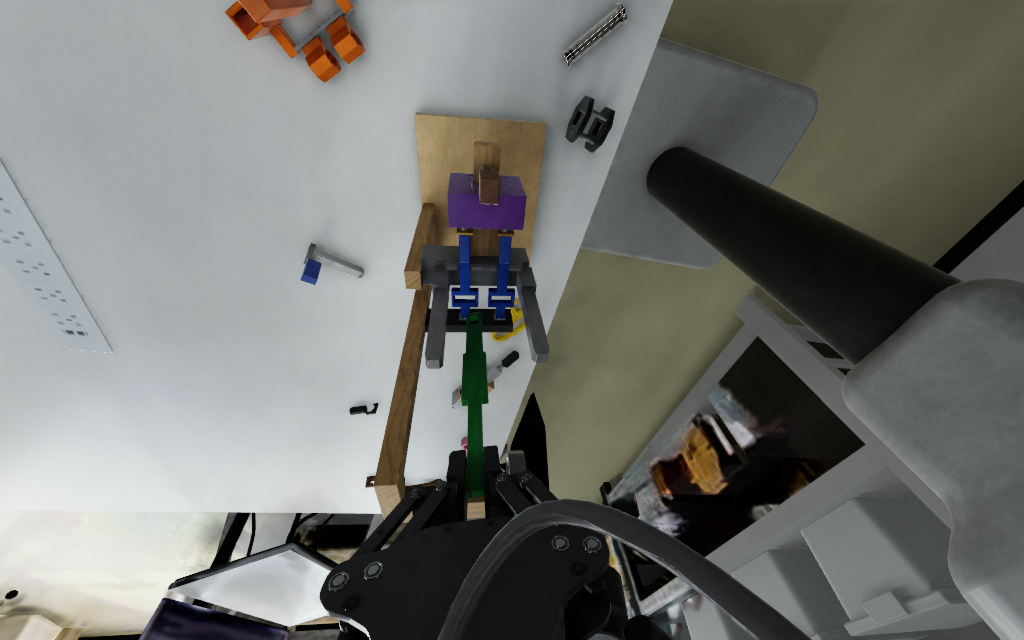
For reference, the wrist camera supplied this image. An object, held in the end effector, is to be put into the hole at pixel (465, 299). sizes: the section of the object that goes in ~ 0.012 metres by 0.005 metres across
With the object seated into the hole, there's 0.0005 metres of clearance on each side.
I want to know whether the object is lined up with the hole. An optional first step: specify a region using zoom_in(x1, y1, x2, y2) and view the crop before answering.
zoom_in(420, 270, 520, 370)
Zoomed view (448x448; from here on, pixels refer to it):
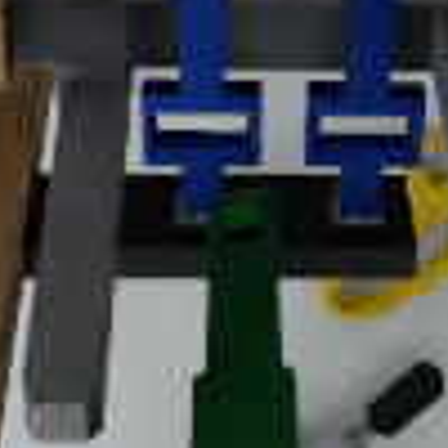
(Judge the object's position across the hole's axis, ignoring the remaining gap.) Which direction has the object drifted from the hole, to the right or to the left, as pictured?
It has drifted to the right.
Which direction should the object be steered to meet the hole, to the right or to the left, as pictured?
It should be steered to the left.
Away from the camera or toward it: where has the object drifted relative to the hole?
Away from it
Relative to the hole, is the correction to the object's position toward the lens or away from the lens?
Toward the lens
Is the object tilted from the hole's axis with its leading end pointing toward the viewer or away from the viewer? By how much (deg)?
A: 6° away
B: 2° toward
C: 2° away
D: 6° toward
A
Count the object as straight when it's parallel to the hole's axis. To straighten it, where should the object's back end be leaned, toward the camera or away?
It should be leaned away from the camera.
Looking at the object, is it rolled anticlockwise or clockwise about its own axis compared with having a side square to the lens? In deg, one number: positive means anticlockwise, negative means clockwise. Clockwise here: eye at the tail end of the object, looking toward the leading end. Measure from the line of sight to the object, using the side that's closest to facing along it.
5
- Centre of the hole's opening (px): (202,132)
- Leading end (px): (243,195)
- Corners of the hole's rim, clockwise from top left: (152,115), (250,116), (250,147), (153,147)
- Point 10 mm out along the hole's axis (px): (201,163)
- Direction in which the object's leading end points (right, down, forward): [-0.09, -0.53, 0.84]
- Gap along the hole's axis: 4 mm
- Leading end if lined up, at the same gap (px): (201,144)
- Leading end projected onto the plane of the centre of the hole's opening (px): (243,183)
